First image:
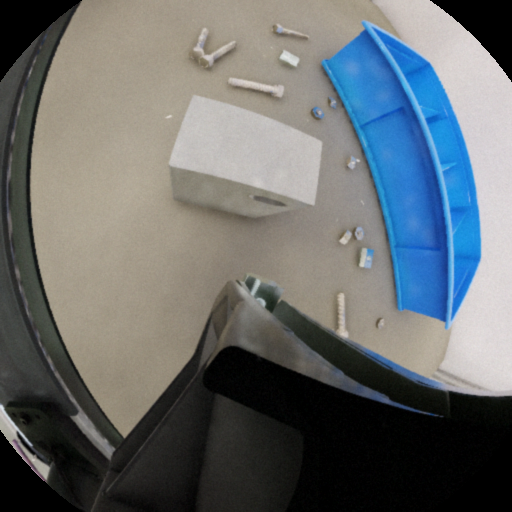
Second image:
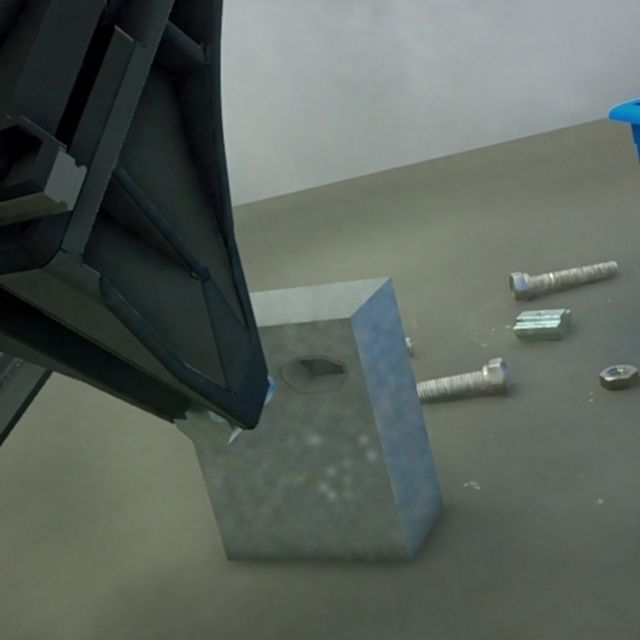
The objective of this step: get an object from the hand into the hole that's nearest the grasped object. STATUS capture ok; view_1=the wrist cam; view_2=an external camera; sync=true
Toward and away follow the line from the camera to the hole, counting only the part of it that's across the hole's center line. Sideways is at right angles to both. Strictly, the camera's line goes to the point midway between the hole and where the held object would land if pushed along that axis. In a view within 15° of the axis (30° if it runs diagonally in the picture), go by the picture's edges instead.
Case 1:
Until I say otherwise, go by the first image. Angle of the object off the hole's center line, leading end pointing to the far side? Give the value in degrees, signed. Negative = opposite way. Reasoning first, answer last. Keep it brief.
If it were straight, the object would be seen about 97° from end-on
It's seen about 101° from end-on
Its rear end leans 101 - 97 = 4° to the far side, so its leading end points to the near side
=> -4
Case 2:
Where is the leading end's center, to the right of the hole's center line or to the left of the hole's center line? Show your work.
Leading end at (265, 280), hole at (268, 201)
Gap along the axis ≈ 35.9 mm
Pushed straight in, it lands at (280, 196)
Its miss has a component of 11.5 px right
Scale that way ≈ 2.21 px/mm
Offset = 11.5 / 2.21 = 5.2 mm
=> right
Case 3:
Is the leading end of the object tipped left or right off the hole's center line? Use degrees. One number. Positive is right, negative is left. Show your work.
Leading end at (265, 280)
10 mm back along its center line: (254, 300)
If it were straight, that would be at (260, 302)
The difference has a component of 6.1 px left
At about 2.35 px/mm, that's 6.1 / 2.35 = 2.6 mm
Its rear end leans asin(2.6 / 10) = 15° that way, so its leading end points right
=> 15
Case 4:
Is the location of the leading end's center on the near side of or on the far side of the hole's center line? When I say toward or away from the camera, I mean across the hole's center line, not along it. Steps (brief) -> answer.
The first image: leading end at (265, 280), hole at (268, 201)
The second image: leading end at (247, 383), hole at (313, 374)
Let g be the gap along the axis, d the offset away from the first image's camera, and s the offset to the right in the first image
s ≈ 5.2 mm
In the first image it looks 32.0 mm out along the axis: 0.97 g + 0.24 d - 0.01 s = 32.0
In the second image it looks -10.6 mm across the axis (right is positive): 0.97 d + 0.22 s = -10.6
Solving: g = 36.0 mm, d = -12.1 mm
=> near side
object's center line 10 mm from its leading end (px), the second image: (225, 405)
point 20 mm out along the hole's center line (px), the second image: (285, 403)
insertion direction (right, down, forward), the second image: [0.38, -0.36, 0.85]
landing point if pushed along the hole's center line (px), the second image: (302, 331)
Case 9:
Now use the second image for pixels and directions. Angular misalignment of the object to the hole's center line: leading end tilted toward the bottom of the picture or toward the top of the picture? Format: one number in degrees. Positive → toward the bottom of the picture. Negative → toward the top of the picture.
-2
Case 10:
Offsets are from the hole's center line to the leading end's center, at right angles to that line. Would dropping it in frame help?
Yes
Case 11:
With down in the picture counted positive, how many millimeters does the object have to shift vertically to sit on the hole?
10.8 mm
